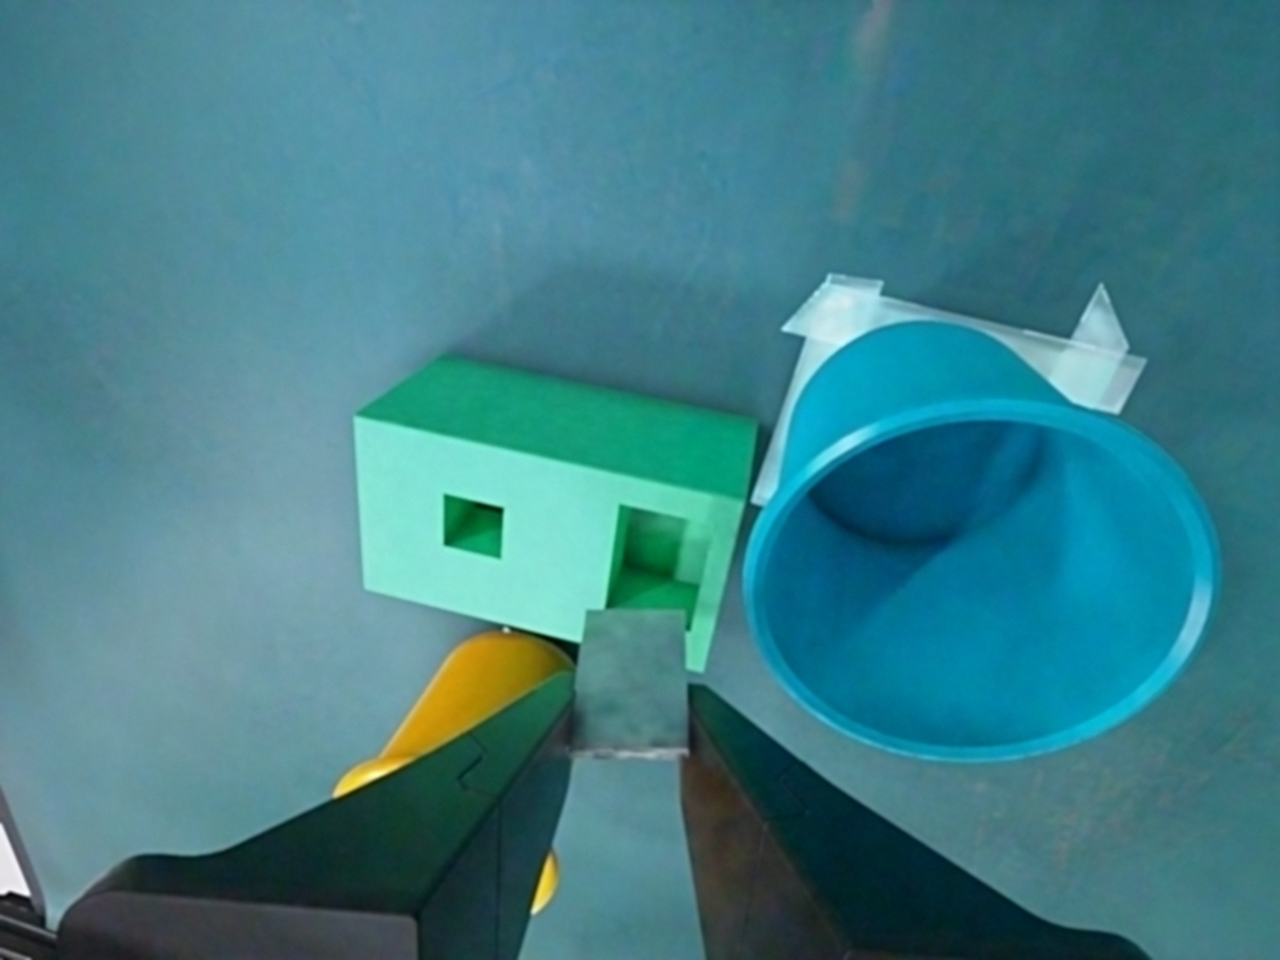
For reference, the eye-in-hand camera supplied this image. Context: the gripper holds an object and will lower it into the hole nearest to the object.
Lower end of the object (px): [636, 658]
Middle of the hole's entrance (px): [656, 570]
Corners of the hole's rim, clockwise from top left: [618, 503], [714, 524], [690, 632], [603, 611]
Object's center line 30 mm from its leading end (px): [629, 800]
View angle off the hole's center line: 36 degrees
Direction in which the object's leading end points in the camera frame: [0.04, -0.56, 0.83]
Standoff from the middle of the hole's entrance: 19 mm
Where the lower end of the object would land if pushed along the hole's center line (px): [654, 601]
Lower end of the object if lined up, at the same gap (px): [638, 625]

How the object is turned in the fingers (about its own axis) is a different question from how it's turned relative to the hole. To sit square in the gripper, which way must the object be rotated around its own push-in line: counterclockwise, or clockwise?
It must be rotated clockwise, by 5 degrees.

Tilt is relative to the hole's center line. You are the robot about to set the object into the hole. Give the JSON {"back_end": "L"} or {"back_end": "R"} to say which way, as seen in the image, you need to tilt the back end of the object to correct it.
{"back_end": "L"}

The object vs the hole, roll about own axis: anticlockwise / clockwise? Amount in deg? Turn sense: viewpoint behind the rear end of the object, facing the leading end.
Anticlockwise, 8 degrees

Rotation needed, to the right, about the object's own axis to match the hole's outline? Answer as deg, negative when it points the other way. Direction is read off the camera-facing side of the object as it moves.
8

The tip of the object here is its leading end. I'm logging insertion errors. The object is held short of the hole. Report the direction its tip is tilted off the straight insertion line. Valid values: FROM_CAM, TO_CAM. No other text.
TO_CAM

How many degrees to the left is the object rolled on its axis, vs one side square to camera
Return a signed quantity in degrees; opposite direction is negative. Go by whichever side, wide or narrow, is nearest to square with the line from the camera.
3

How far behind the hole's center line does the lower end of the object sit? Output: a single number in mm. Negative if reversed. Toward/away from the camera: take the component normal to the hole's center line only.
8

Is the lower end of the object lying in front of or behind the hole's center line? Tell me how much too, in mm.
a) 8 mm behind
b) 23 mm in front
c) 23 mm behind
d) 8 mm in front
a
